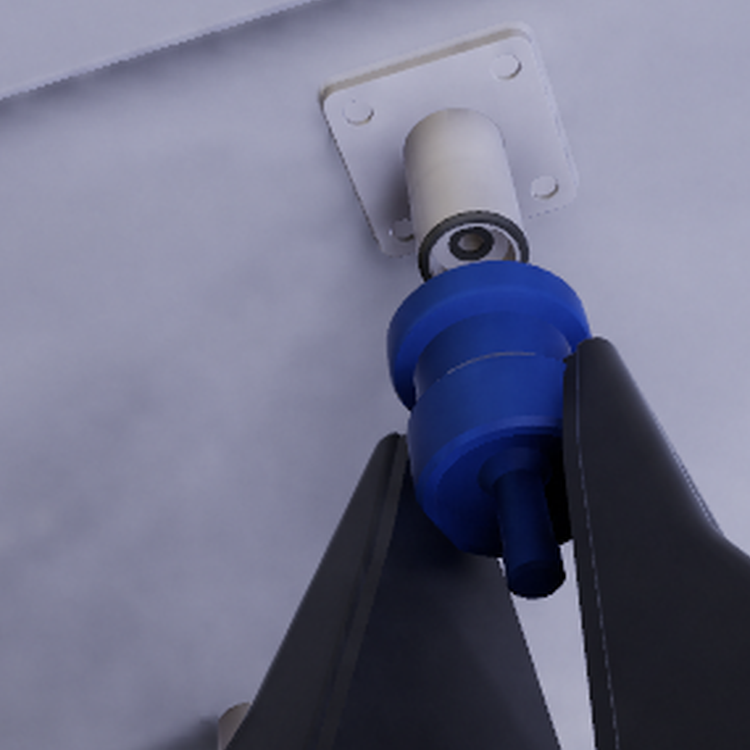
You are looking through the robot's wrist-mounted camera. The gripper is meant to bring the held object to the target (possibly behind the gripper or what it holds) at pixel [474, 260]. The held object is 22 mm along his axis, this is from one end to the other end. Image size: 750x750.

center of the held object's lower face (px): (486, 333)
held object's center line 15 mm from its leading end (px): (519, 497)
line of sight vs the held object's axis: 43°
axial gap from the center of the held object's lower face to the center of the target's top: 10.7 mm
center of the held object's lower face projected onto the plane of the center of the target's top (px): (468, 241)
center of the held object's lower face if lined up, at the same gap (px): (492, 353)
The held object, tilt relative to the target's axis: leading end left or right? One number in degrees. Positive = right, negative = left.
0
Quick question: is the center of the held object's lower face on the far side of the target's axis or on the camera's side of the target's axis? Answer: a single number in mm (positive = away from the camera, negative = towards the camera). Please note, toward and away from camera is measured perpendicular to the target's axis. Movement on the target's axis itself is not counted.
-1.9
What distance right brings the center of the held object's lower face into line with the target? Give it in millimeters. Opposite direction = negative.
0.1
